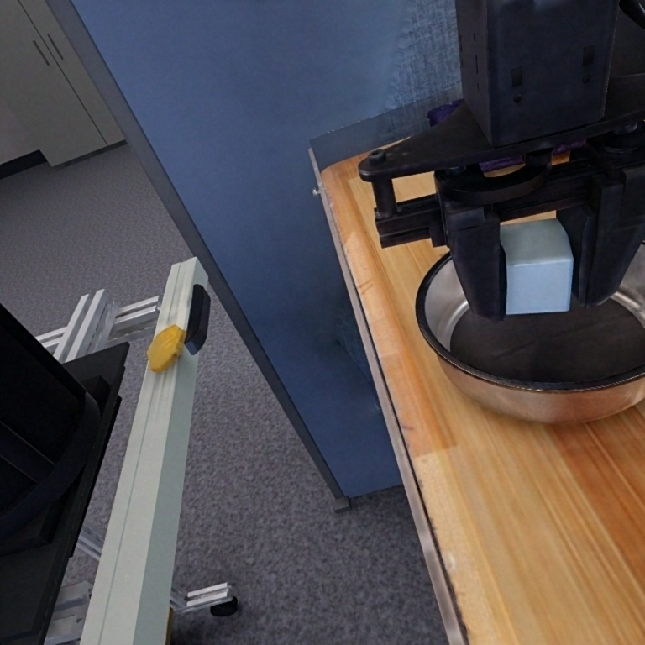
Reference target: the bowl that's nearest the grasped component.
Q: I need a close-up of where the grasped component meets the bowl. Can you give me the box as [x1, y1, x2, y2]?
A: [255, 150, 645, 540]
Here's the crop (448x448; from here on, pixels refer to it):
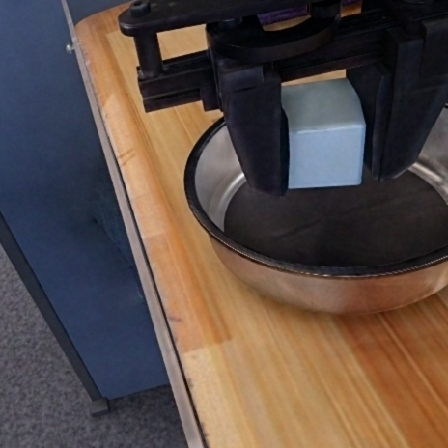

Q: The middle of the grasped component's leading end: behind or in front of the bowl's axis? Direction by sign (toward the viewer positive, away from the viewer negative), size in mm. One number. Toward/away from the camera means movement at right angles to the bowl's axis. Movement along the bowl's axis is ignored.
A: 2.0

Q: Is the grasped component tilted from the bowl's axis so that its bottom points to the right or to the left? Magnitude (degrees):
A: left, 1°

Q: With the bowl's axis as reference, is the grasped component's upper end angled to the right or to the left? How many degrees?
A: right, 1°

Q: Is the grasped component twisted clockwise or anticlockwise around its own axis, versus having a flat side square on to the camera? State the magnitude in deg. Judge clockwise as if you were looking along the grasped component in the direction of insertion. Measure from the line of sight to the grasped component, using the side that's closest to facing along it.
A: anticlockwise, 5°

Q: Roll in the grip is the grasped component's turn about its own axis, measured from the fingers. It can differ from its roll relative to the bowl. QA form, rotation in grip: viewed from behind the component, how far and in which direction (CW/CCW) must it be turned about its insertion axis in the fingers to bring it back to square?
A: 11° CCW

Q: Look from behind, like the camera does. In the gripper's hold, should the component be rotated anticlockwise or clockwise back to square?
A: It should be rotated anticlockwise by 11 degrees.

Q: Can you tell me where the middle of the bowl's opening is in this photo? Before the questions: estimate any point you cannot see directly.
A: (329, 160)

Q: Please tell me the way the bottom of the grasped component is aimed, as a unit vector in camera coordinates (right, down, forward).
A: [0.29, 0.71, 0.65]

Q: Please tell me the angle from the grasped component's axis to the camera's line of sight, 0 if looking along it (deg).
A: 48°

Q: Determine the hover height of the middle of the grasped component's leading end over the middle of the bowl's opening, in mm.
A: 1.2 mm

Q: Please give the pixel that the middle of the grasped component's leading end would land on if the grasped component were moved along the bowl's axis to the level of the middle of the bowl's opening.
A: (315, 165)

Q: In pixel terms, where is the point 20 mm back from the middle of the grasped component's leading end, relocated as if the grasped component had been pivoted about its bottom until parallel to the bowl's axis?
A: (314, 111)
